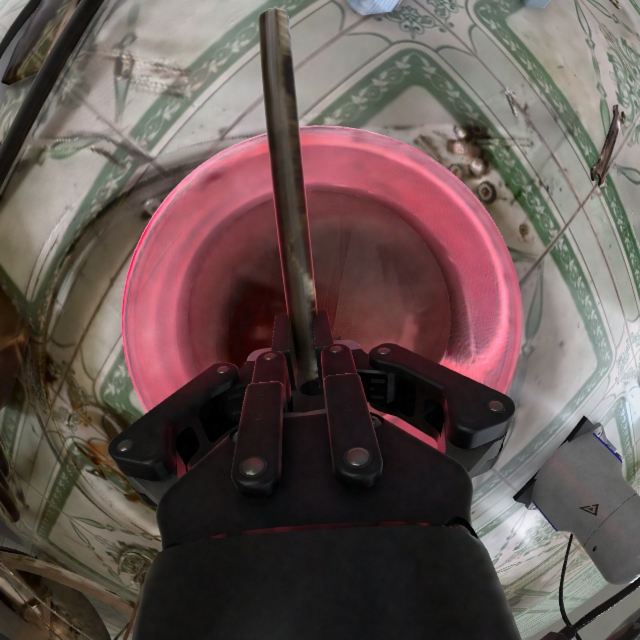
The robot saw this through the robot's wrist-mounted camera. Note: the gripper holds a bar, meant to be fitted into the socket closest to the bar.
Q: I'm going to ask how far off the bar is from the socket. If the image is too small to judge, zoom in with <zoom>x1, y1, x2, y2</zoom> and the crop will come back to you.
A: <zoom>250, 270, 390, 410</zoom>
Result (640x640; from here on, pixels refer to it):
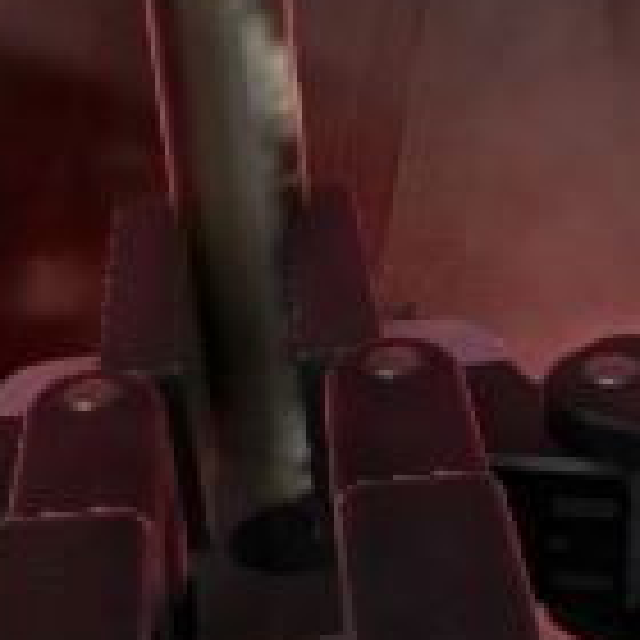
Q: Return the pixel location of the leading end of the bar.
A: (275, 489)
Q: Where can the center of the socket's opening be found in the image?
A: (294, 539)
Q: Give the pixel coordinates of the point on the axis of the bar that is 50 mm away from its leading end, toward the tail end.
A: (227, 91)
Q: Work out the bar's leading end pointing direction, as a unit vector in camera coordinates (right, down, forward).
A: [0.09, 0.93, 0.37]
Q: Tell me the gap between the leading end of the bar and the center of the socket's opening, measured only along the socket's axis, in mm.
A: 6.2 mm
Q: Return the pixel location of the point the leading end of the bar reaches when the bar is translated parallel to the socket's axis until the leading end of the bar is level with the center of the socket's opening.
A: (279, 534)
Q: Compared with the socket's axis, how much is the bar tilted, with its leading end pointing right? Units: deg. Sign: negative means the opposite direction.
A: 2
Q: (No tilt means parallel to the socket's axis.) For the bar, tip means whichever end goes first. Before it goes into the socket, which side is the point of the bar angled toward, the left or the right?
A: It's angled toward the right.
